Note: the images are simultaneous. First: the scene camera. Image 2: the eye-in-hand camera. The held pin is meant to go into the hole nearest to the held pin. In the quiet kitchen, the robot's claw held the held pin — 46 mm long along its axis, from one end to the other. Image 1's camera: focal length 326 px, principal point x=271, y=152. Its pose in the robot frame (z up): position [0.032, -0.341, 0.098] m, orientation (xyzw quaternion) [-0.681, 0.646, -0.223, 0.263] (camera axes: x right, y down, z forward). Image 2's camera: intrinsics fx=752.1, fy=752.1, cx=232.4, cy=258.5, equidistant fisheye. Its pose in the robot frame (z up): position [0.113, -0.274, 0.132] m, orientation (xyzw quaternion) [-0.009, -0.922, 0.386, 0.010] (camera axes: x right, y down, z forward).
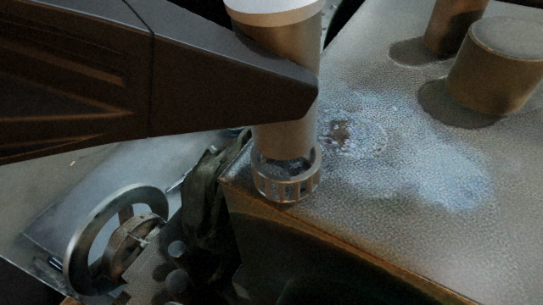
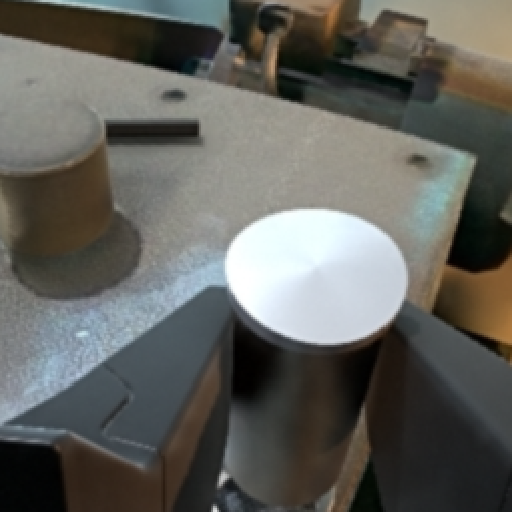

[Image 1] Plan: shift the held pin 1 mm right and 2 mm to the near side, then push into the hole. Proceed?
No. That move goes the wrong way. Tilt the held pin's top 2° right, pivoting on its leading end. Move the held pin 1 mm right and 2 mm to the far side. Then guide it straight in.
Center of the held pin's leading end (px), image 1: x=284, y=136
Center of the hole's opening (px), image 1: x=286, y=153
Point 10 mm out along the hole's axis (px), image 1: x=286, y=132
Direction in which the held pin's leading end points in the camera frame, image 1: [0.08, 0.63, 0.77]
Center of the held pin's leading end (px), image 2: x=284, y=454
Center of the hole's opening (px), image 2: x=266, y=483
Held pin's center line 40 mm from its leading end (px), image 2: x=311, y=299
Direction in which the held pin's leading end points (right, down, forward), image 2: [-0.03, 0.68, 0.73]
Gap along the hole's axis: 11 mm
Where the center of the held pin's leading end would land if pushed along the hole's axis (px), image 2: x=280, y=485
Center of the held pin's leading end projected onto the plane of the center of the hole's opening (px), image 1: x=284, y=158
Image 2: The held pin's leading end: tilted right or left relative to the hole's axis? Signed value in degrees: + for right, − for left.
-1
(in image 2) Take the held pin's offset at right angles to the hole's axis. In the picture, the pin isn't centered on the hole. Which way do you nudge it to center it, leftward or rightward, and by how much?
Leftward, 3 mm
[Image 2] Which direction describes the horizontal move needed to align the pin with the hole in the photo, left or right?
Left
